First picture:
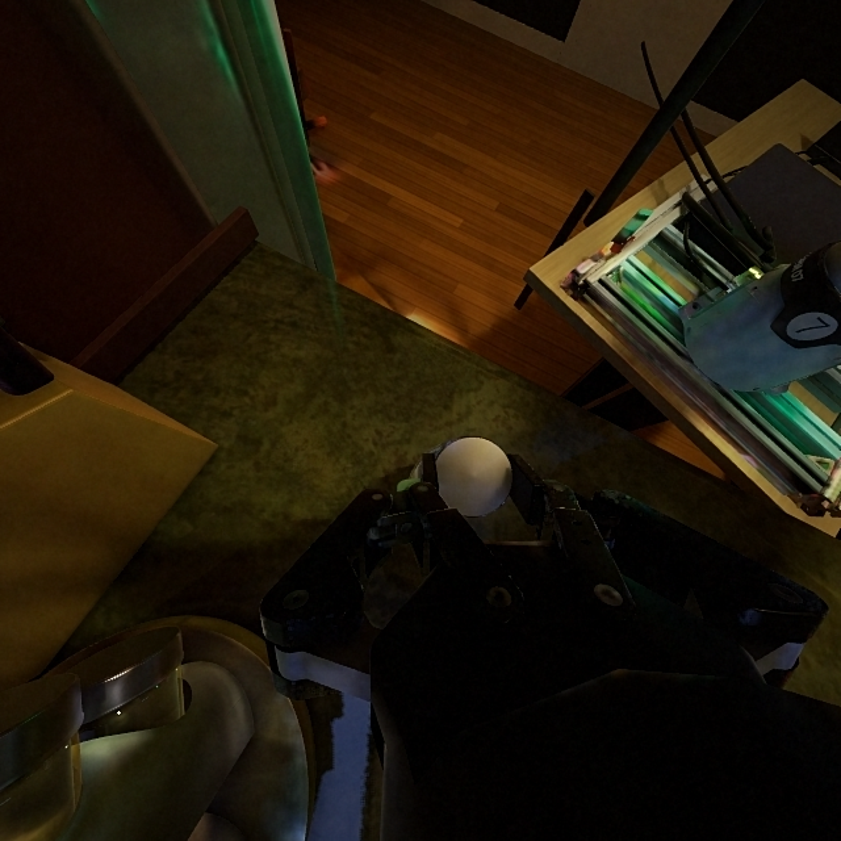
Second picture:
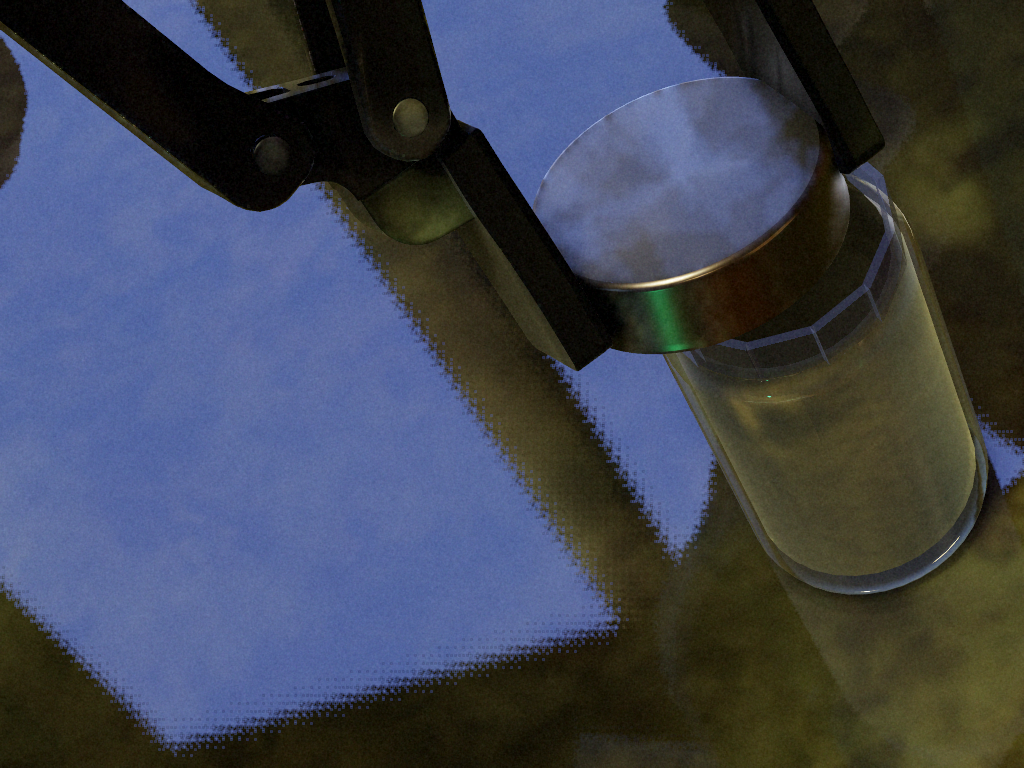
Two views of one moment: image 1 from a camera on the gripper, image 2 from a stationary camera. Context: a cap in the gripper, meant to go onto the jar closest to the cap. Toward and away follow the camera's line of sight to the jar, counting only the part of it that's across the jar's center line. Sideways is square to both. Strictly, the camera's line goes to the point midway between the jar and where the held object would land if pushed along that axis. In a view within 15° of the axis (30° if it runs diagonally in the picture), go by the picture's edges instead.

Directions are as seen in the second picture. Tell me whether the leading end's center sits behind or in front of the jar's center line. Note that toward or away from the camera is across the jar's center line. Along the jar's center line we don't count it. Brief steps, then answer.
The second picture: leading end at (700, 242), jar at (763, 236)
The first picture: leading end at (468, 474), jar at (451, 473)
Let g be the gap along the axis, d the offset away from the second picture's camera, and s the offset to the right in the second picture
s ≈ -8.7 mm
In the second picture it looks 2.9 mm out along the axis: 0.6 g + 0.8 d + 0.02 s = 2.9
In the first picture it looks 8.7 mm out along the axis: 0.24 g - 0.69 d - 0.68 s = 8.7
Solving: g = 7.2 mm, d = -1.5 mm
So: in front

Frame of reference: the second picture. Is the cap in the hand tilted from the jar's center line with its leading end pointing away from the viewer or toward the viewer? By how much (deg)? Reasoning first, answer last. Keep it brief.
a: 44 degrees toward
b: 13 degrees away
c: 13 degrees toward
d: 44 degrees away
If it were straight, the cap would be seen about 38° from end-on
It's seen about 51° from end-on
Its tail end leans 51 - 38 = 13° away from the viewer, so its leading end points toward the viewer
So: c

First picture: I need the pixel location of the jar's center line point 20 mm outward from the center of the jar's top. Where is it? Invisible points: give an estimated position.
(459, 469)

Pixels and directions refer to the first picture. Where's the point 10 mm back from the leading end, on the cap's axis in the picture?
(471, 475)

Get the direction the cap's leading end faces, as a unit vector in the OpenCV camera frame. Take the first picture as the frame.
[0.00, 0.09, 1.00]

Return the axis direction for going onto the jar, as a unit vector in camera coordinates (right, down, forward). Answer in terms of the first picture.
[-0.11, 0.29, 0.95]

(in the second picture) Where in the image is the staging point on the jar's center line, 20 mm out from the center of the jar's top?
(729, 157)

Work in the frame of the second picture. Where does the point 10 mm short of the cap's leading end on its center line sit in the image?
(680, 191)

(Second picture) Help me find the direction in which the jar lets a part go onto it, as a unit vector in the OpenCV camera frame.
[0.32, 0.50, 0.80]

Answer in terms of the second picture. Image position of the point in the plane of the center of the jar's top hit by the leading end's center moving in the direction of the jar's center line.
(713, 268)

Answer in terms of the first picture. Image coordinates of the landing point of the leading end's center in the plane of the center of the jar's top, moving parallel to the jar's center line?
(465, 475)
